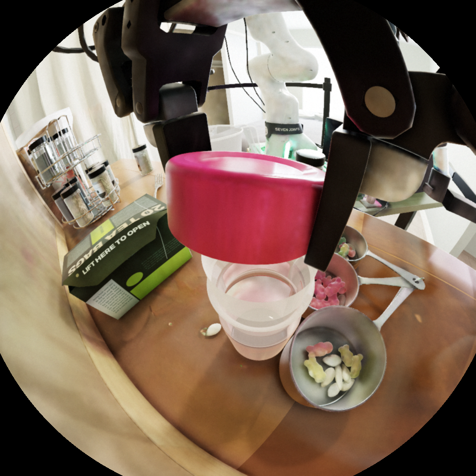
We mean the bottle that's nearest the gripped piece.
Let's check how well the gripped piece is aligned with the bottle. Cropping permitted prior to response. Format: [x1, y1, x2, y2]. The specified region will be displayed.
[140, 100, 420, 380]
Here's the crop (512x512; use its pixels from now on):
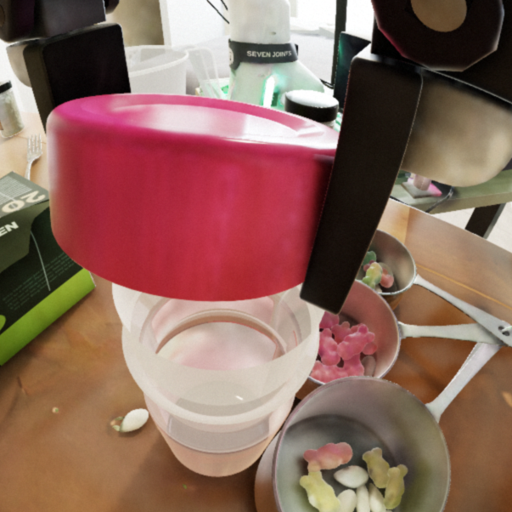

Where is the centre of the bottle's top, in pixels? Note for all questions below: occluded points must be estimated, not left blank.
(220,318)

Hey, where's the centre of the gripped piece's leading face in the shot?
(191,212)

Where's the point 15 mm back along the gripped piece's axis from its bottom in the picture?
(200,135)

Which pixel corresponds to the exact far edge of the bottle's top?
(216,248)

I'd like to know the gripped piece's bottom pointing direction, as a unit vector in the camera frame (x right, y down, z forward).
[-0.08, 0.84, 0.53]

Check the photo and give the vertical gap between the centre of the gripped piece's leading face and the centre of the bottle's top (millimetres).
29.5

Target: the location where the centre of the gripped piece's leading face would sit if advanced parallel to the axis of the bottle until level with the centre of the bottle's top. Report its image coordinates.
(199,303)

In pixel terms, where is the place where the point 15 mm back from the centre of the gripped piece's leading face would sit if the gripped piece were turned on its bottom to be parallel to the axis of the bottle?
(185,142)

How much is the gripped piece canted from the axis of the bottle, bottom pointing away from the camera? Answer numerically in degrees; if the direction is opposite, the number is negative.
-13

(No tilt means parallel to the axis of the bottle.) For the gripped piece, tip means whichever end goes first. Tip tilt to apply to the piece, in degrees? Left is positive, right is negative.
-10°

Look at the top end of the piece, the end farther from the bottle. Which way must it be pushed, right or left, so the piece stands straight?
Left

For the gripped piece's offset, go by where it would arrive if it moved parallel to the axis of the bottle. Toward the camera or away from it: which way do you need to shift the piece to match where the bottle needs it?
Toward

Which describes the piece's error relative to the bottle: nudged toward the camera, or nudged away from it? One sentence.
It's nudged away from the camera.
